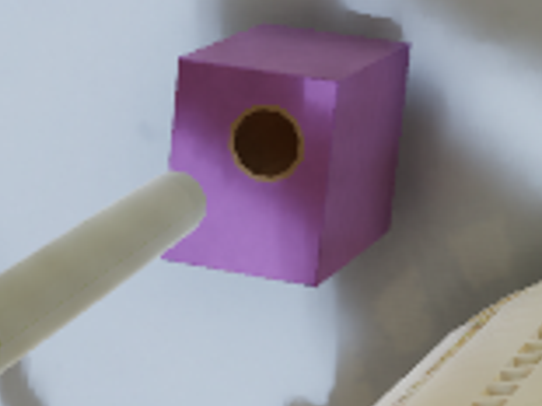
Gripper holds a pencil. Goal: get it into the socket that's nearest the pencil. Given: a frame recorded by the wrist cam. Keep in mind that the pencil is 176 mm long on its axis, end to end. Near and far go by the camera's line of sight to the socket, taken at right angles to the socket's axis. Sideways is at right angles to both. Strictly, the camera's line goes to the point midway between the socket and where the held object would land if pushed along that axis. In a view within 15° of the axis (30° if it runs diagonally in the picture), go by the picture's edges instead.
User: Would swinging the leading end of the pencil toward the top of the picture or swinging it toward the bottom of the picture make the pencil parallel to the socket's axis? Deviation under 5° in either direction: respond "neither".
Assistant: neither
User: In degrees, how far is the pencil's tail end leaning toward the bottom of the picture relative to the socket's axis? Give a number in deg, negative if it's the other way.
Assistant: 2
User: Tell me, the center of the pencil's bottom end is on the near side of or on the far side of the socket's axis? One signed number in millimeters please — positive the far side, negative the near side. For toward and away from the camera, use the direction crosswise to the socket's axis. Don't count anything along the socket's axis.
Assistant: -5
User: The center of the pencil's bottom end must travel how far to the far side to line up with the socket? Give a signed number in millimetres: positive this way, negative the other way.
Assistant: 5
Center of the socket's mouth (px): (266, 143)
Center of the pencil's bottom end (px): (180, 199)
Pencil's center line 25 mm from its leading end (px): (104, 250)
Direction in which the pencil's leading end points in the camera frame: [0.36, -0.26, 0.90]
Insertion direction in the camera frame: [0.38, -0.23, 0.89]
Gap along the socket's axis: 47 mm
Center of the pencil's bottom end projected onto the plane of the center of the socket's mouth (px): (300, 132)
